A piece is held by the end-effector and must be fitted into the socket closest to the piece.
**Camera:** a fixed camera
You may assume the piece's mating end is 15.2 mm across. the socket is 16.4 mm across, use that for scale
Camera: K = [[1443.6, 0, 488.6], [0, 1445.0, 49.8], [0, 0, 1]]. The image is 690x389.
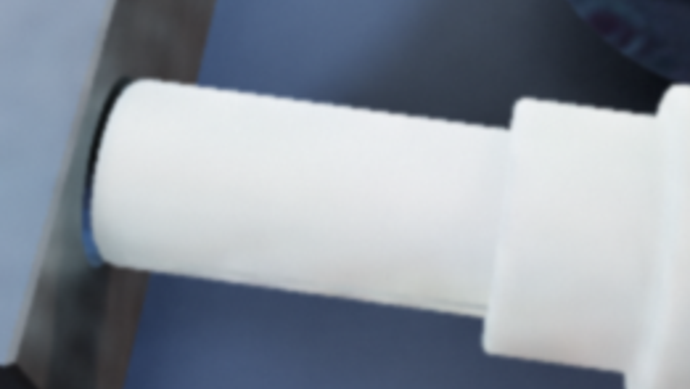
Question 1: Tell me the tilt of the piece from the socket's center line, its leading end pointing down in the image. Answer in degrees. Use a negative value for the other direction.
-0.2
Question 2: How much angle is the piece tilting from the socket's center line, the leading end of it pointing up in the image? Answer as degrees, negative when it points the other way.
0.2
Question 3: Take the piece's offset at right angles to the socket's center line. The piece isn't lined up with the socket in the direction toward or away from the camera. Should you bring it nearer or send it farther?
Farther
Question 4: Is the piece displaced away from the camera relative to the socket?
No
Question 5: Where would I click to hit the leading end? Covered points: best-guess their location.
(116, 170)
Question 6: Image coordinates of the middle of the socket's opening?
(112, 170)
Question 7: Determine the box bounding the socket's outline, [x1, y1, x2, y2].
[82, 75, 139, 266]
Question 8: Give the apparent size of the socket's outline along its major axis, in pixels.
194 px
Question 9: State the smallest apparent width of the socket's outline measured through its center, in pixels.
48 px
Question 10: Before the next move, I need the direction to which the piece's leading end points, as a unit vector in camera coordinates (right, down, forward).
[-0.99, -0.14, 0.00]
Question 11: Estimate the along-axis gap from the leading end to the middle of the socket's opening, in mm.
2 mm
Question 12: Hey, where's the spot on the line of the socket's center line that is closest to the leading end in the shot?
(132, 173)
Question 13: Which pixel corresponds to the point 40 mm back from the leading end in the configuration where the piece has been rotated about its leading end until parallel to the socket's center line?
(597, 235)
